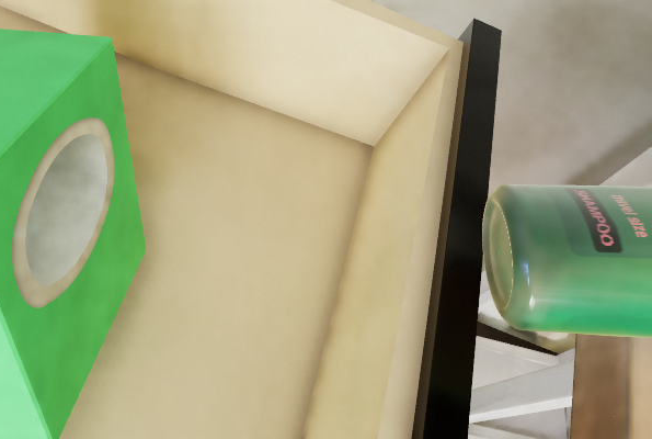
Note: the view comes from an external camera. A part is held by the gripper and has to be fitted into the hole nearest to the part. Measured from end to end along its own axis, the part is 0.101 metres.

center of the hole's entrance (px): (72, 205)
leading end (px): (495, 252)
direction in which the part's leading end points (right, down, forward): [-1.00, -0.03, 0.08]
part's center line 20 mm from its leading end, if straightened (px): (581, 259)
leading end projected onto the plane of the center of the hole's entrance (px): (74, 215)
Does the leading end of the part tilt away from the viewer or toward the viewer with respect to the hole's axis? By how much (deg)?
away, 3°
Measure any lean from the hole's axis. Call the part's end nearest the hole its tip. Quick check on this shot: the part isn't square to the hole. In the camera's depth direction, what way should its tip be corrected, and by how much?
Toward the camera, 3°
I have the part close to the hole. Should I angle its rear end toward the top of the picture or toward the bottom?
Bottom
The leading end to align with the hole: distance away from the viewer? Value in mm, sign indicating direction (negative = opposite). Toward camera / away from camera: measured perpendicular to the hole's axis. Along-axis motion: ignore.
-1.7
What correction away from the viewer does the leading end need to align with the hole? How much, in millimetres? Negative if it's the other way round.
-1.7
